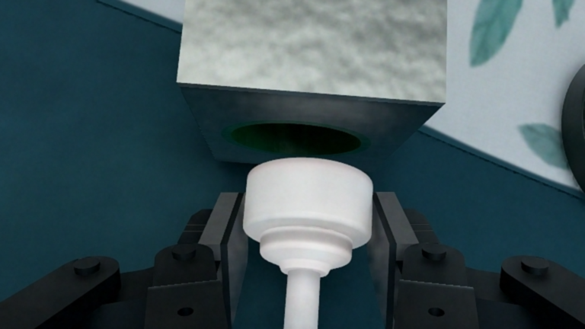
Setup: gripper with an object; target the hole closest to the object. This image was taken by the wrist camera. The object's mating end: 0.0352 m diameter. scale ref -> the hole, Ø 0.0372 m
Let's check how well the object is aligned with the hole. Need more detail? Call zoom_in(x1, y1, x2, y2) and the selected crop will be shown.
zoom_in(190, 29, 490, 329)
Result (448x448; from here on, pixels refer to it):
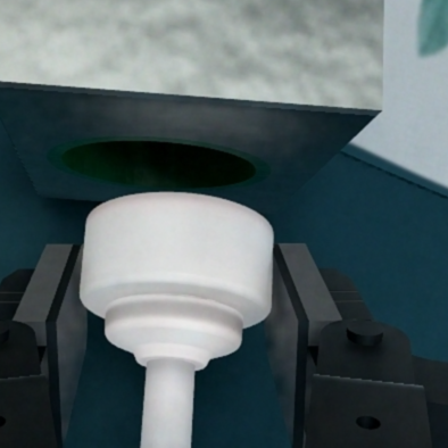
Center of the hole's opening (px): (158, 167)
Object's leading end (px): (179, 229)
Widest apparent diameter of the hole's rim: 194 px
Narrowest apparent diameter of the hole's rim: 46 px
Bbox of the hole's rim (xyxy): [62, 140, 255, 188]
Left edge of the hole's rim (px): (61, 160)
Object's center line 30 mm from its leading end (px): (169, 389)
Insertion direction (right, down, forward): [0.07, -0.98, 0.19]
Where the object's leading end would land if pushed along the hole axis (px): (182, 168)
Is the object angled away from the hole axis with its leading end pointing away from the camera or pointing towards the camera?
Away
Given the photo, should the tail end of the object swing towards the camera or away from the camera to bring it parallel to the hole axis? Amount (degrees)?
Away, 13 degrees
